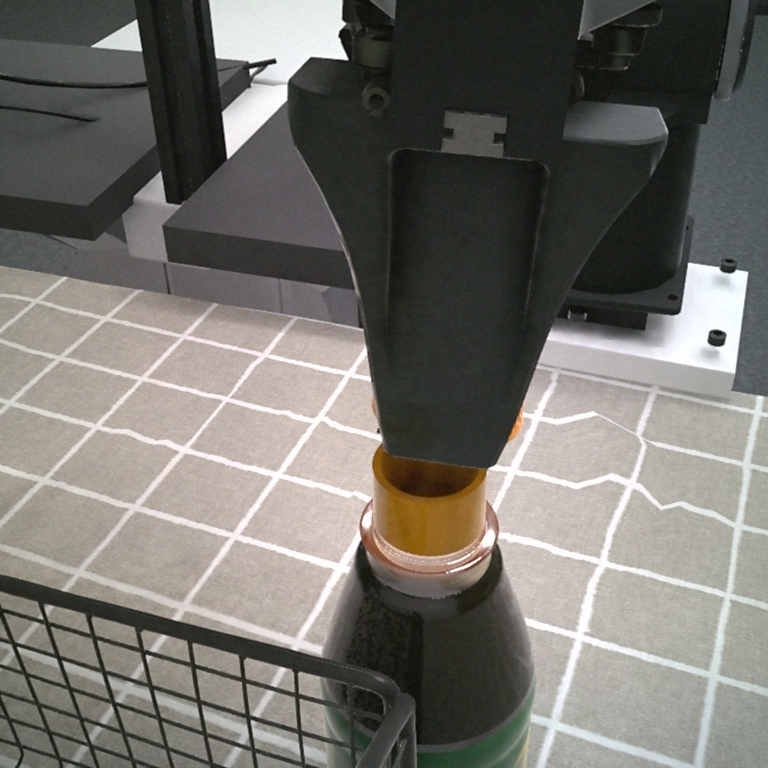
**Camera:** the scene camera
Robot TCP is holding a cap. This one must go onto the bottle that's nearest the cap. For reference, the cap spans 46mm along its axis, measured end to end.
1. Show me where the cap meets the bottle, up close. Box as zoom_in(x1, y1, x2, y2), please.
zoom_in(330, 310, 610, 590)
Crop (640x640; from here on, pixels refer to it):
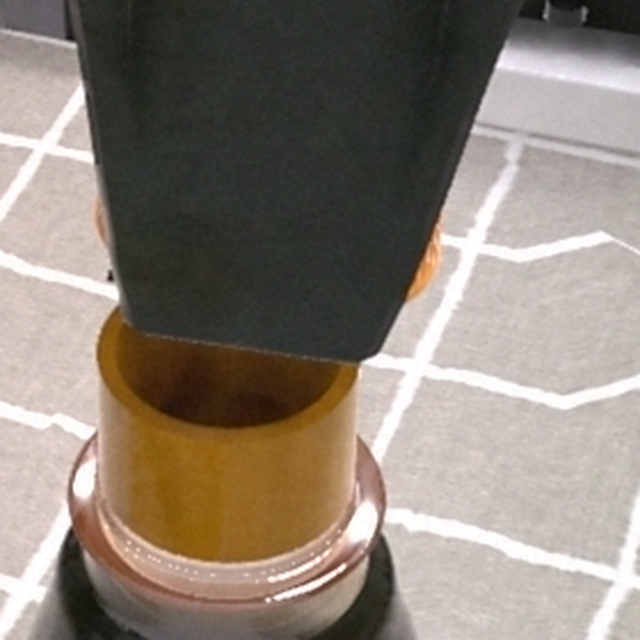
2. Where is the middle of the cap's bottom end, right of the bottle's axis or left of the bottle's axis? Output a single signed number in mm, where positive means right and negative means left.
3.3
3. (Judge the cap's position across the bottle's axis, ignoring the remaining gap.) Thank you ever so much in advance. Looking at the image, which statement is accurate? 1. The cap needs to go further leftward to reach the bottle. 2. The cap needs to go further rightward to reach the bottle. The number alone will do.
1
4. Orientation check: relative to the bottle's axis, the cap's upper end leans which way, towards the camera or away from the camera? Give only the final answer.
Away
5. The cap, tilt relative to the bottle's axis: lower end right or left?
Left
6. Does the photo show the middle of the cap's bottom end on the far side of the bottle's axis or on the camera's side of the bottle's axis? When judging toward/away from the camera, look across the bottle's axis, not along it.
Far side
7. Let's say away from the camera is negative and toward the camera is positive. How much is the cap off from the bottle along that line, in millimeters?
-1.3 mm
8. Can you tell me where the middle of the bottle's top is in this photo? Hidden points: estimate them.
[228, 350]
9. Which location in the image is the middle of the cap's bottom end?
[266, 230]
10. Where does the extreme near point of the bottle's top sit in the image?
[225, 443]
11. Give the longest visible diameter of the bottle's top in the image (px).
265
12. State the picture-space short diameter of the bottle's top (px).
176
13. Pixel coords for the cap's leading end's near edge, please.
[267, 332]
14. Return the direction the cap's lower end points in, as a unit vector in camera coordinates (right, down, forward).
[-0.10, 0.84, 0.53]
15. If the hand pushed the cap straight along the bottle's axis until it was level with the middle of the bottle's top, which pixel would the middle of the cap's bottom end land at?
[263, 342]
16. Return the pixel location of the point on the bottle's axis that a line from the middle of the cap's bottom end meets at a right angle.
[230, 238]
